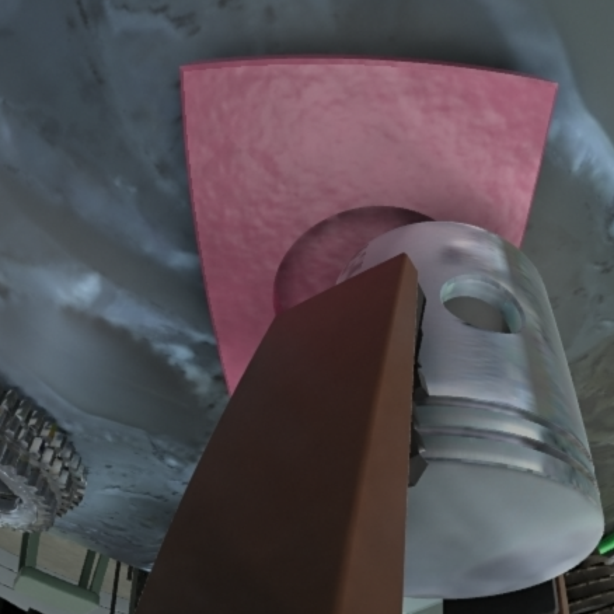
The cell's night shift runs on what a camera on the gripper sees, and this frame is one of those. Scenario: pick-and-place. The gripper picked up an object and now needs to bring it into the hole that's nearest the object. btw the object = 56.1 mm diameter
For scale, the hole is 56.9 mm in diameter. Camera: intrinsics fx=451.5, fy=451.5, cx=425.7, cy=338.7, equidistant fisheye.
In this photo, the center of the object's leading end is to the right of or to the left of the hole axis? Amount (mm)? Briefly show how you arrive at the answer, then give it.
Leading end at (439, 320), hole at (375, 300)
Gap along the axis ≈ 13.9 mm
Pushed straight in, it lands at (429, 290)
Its miss has a component of 54.6 px to the right
Scale that way ≈ 3.58 px/mm
Offset = 54.6 / 3.58 = 15.3 mm
=> 15.3 mm right
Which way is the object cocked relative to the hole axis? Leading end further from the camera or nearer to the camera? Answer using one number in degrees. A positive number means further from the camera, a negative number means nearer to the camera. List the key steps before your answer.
If it were straight, the object would be seen about 40° from end-on
It's seen about 38° from end-on
Its tail end leans 40 - 38 = 2° nearer to the camera, so its leading end points further from the camera
=> 2
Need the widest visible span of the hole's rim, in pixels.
203
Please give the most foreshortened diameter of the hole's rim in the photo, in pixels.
166
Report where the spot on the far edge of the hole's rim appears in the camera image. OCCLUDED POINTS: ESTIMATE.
(397, 370)
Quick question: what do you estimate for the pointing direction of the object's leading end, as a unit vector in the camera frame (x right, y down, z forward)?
[0.04, -0.65, 0.76]
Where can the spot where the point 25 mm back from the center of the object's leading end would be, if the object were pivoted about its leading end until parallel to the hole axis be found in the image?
(464, 391)
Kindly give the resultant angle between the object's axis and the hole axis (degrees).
13
